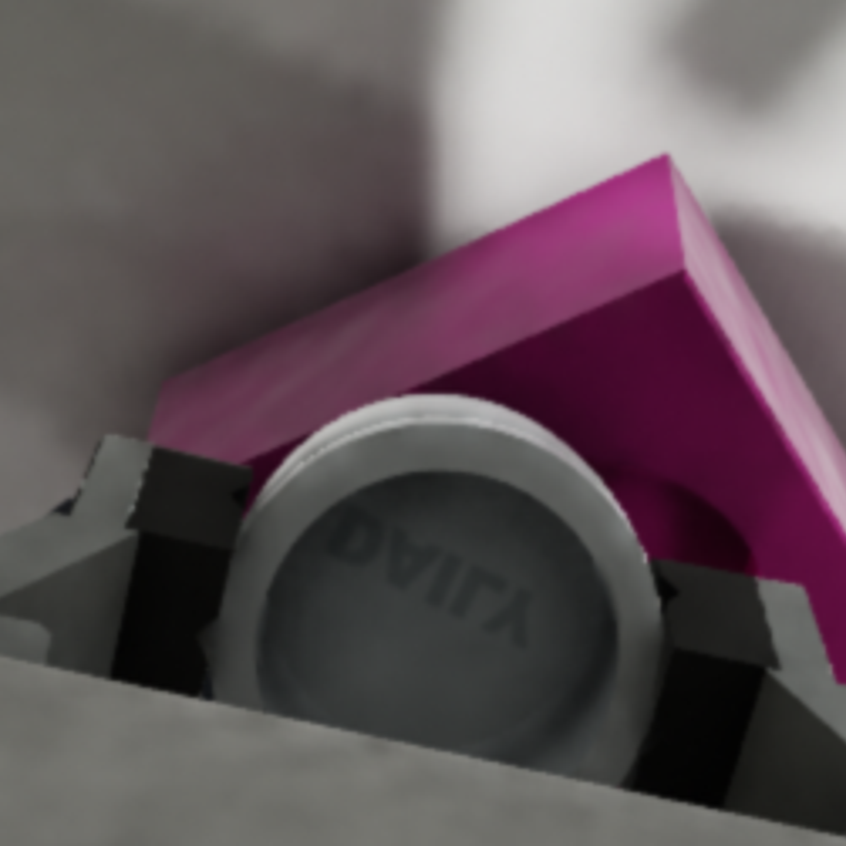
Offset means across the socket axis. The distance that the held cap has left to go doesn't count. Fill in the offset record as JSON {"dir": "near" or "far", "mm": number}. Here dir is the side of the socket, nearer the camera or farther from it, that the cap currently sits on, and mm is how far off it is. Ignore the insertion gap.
{"dir": "near", "mm": 18}

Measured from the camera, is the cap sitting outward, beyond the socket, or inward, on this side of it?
Inward

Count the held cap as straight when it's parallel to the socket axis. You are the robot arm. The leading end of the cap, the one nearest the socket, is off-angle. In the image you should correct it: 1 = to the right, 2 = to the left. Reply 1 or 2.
1

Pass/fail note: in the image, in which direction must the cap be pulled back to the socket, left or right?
Right

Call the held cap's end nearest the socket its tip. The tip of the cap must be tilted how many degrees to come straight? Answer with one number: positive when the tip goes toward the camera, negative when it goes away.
+27°
